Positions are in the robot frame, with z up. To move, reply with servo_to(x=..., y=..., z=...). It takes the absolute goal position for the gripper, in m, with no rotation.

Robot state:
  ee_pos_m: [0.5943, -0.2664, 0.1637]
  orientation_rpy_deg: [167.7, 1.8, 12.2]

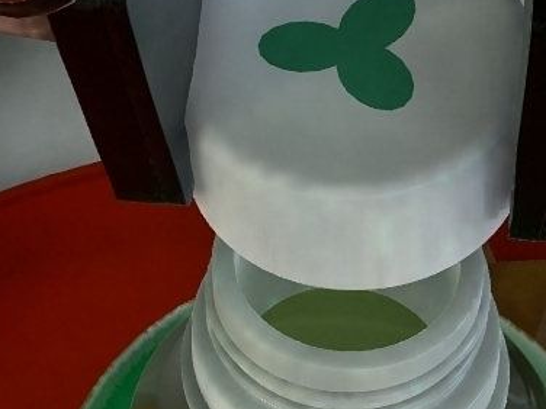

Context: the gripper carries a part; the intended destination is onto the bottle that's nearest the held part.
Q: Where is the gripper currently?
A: [0.5943, -0.2664, 0.1637]
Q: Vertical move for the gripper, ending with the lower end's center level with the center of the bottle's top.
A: servo_to(x=0.5943, y=-0.2664, z=0.1518)
